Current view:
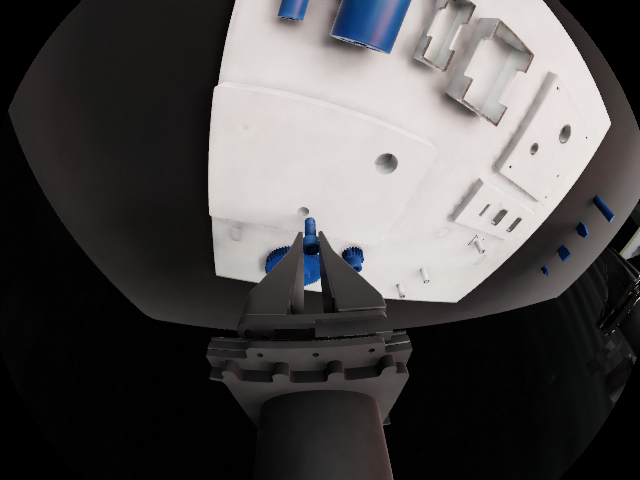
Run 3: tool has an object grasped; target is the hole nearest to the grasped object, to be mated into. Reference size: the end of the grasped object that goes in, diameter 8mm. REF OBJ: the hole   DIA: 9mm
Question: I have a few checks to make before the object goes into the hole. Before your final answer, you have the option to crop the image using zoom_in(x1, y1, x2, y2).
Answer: zoom_in(270, 190, 370, 290)
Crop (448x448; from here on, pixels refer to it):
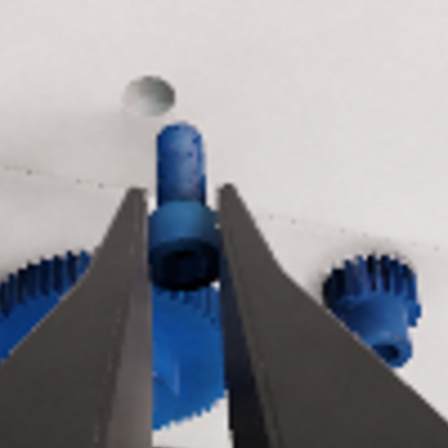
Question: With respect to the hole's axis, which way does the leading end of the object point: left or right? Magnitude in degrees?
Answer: left, 2 deg
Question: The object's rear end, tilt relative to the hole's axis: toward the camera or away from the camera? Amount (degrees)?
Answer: toward, 1 deg
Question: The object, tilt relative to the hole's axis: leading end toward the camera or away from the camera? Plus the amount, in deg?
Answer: away, 1 deg
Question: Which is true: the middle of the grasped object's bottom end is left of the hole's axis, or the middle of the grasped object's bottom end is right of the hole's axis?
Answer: right
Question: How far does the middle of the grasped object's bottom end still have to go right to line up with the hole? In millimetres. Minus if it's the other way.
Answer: -5.4
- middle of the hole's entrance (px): x=149, y=97
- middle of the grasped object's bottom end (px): x=179, y=140
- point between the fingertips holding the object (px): x=186, y=220
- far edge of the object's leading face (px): x=178, y=158
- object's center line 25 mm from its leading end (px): x=183, y=251
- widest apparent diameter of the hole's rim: 52 px
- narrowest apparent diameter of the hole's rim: 40 px
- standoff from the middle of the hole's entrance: 9.2 mm
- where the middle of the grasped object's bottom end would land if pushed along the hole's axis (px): x=179, y=104
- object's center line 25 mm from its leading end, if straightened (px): x=178, y=253
